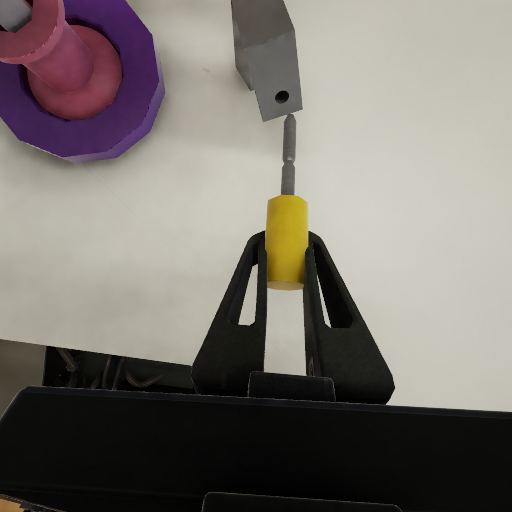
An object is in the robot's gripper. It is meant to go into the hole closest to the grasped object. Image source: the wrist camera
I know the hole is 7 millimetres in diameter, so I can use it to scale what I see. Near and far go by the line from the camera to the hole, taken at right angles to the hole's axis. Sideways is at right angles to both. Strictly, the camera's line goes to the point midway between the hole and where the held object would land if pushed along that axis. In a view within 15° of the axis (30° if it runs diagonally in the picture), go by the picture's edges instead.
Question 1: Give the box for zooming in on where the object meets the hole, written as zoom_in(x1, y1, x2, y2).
zoom_in(250, 80, 350, 180)
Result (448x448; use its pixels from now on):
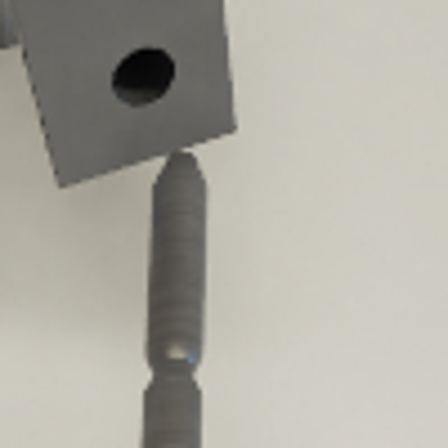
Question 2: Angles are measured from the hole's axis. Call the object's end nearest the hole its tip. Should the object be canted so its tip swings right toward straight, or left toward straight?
Left
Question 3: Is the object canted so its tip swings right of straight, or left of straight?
Right
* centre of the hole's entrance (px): (143, 77)
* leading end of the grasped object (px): (181, 160)
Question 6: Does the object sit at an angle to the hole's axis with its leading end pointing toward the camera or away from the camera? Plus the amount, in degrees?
toward, 2 deg
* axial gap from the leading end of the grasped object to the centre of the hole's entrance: 11.5 mm
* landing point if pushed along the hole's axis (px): (158, 88)
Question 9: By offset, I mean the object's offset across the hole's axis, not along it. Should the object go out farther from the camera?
No
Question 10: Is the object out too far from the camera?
Yes
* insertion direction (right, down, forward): [-0.17, -0.90, 0.41]
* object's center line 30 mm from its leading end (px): (172, 401)
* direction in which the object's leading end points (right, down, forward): [0.07, -0.95, 0.30]
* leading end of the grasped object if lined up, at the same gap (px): (166, 150)
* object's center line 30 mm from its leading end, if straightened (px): (248, 374)
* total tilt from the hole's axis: 15 deg
